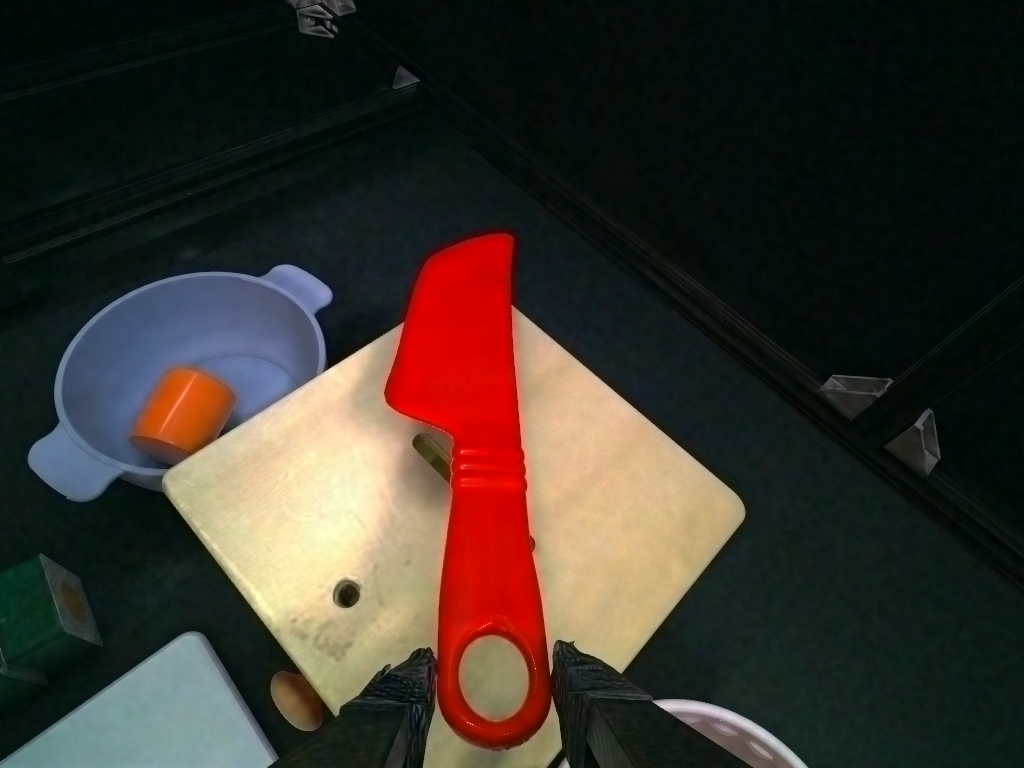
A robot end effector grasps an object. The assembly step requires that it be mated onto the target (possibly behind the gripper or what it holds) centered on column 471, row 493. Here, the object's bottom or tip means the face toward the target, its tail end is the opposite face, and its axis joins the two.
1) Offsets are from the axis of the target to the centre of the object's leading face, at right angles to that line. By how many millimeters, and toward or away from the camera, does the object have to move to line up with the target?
18.9 mm toward the camera.

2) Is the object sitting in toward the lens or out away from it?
out

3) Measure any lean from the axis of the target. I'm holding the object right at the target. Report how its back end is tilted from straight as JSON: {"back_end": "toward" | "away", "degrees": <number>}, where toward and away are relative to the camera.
{"back_end": "away", "degrees": 11.4}

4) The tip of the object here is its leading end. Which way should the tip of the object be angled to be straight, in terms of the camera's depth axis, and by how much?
Away from the camera, 11.4°

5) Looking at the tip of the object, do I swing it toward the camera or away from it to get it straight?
Away
